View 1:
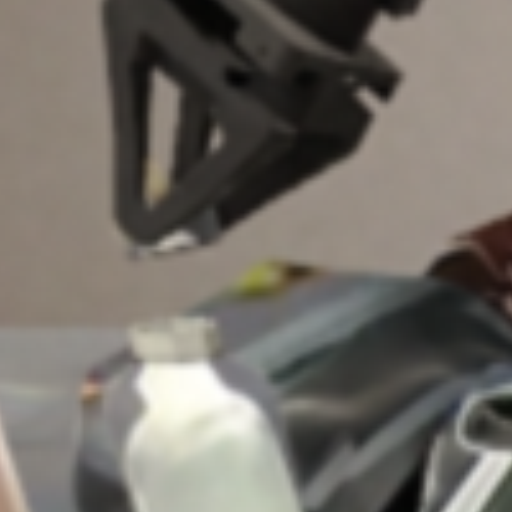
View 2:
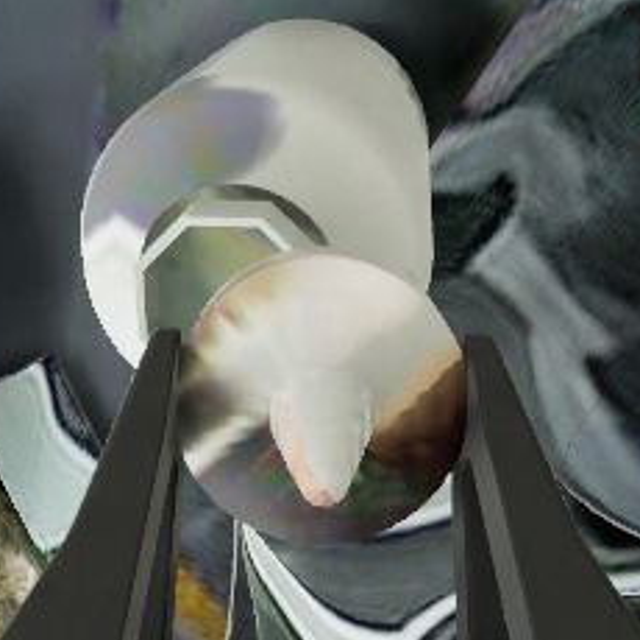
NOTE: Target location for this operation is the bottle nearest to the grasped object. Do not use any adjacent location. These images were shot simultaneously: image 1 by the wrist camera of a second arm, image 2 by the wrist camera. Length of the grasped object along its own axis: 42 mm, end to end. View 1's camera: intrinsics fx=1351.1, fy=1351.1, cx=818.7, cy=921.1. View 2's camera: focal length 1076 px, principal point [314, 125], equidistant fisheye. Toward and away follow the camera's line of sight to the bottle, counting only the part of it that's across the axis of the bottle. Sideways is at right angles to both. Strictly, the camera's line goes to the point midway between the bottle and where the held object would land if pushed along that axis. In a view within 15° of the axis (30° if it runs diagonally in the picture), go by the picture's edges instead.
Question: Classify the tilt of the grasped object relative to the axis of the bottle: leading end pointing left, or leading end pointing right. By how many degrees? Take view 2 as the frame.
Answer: Left, 2 deg
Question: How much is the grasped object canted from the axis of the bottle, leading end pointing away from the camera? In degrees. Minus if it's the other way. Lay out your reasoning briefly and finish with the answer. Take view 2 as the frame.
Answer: If it were straight, the grasped object would be seen about 26° from end-on
It's seen about 15° from end-on
Its back end leans 26 - 15 = 11° closer to the camera, so its leading end points farther from the camera
=> +11
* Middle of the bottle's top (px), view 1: [172, 325]
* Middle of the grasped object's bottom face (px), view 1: [175, 249]
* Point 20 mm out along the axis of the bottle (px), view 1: [157, 269]
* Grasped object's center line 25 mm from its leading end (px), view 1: [149, 178]
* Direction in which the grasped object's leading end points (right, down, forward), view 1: [0.19, 0.87, 0.46]
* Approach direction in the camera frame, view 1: [0.01, 0.83, 0.55]
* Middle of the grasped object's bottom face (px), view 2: [320, 381]
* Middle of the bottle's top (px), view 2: [226, 307]
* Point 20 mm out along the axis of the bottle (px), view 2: [203, 358]
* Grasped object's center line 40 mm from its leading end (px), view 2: [323, 482]
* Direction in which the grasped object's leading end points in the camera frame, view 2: [0.00, -0.02, 1.00]
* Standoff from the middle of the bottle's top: 24.8 mm
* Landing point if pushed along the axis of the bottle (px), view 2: [333, 314]
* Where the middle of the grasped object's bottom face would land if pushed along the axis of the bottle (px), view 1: [192, 317]
